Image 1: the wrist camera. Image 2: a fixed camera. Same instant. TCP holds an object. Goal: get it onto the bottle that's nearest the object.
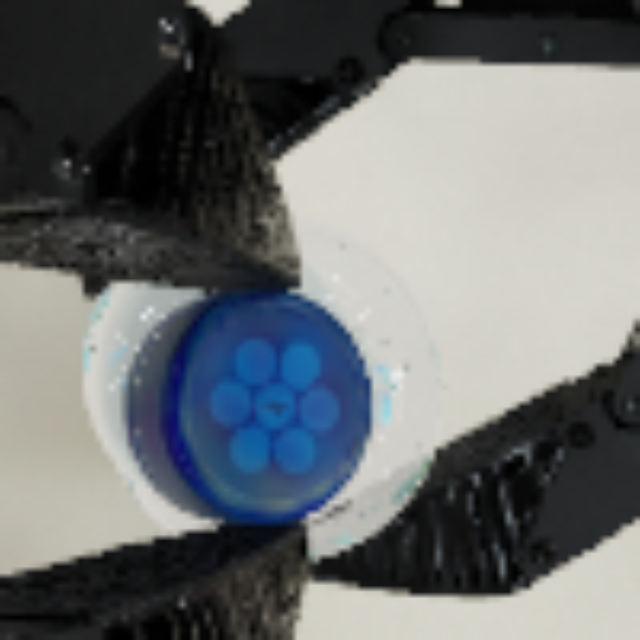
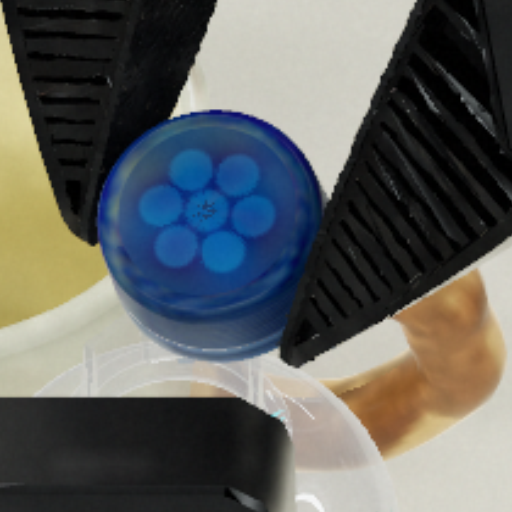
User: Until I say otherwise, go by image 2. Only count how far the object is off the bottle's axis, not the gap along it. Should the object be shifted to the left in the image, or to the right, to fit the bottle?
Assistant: It should be shifted to the left.

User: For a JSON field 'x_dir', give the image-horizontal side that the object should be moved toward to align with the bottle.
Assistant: left

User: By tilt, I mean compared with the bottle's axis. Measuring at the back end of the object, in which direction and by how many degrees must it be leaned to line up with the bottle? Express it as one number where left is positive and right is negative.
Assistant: -8°

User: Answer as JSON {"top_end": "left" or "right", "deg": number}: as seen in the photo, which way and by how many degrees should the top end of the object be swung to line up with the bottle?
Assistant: {"top_end": "right", "deg": 8}

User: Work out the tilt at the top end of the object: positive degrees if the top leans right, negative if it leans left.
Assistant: -8°

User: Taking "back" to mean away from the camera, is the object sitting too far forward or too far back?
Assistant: too far back

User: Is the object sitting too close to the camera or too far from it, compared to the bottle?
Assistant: Too far

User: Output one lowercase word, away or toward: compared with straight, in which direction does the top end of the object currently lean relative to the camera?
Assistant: toward

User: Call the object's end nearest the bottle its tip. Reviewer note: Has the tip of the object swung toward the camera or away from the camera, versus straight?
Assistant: The tip has swung 15° away from the camera.
